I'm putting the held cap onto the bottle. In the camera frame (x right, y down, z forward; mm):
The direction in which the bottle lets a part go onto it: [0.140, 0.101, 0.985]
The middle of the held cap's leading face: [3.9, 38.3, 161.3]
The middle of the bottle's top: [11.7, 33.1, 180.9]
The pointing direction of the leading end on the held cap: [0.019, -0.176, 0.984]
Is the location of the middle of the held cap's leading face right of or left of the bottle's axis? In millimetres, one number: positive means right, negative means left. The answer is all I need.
-5.1
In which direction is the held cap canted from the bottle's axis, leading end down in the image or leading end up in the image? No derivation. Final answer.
Up
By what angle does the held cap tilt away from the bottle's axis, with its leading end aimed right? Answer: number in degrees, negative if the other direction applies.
-7
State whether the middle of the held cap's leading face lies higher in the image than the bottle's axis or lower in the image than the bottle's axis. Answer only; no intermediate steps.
Lower
